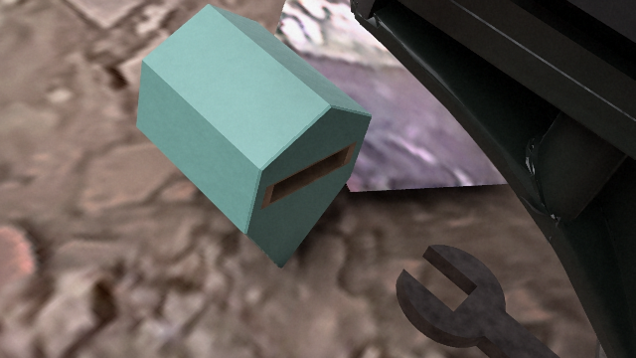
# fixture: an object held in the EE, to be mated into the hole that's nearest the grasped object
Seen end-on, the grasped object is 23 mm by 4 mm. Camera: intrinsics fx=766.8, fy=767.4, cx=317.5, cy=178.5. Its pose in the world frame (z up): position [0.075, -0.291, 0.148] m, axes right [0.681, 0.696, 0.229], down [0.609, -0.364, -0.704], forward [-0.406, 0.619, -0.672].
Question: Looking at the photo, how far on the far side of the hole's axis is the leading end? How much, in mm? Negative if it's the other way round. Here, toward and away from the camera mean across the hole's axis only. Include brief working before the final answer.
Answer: Leading end at (413, 262), hole at (310, 174)
Gap along the axis ≈ 34.4 mm
Pushed straight in, it lands at (304, 165)
Its miss has a component of 10.5 px to the near side
Scale that way ≈ 1.8 px/mm
Offset = 10.5 / 1.8 = 5.8 mm
Answer: -5.8
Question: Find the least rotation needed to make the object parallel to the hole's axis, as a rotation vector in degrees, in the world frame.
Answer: [0, -4, -6]
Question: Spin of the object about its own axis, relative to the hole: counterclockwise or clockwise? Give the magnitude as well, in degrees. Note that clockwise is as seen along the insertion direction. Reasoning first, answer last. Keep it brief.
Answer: Across its leading end, its midline runs from (393, 279) to (431, 245)
Matched to the hole, that would run from (393, 280) to (431, 245)
So it's rolled about 1° clockwise
Answer: clockwise, 1°
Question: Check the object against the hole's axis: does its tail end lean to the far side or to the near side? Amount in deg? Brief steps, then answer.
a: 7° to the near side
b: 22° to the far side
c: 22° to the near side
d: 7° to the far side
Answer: Leading end at (413, 262)
20 mm back along its center line: (487, 325)
If it were straight, that would be at (485, 326)
The difference has a component of 1.6 px to the far side
At about 0.68 px/mm, that's 1.6 / 0.68 = 2.4 mm
Its tail end leans asin(2.4 / 20) = 7° that way, so its leading end points to the near side
Answer: d
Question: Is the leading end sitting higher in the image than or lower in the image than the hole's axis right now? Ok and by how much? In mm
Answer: higher, 0.6 mm
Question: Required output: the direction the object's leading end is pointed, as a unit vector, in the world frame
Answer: [-0.99, -0.10, 0.07]
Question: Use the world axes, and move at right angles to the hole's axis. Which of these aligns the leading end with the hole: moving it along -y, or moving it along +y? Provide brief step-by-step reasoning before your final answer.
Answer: Move toward the bottom of the picture ≈ 0.6 mm, along [0.00, -0.74, -0.68]
Move to the far side ≈ 5.8 mm, along [0.00, 0.68, -0.74]
y: 0.6 × -0.74 + 5.8 × 0.68 = 3.5 mm
Answer: +y
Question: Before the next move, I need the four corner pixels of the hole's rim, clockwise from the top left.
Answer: (274, 184), (349, 146), (343, 164), (269, 203)
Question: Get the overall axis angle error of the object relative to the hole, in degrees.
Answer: 7°
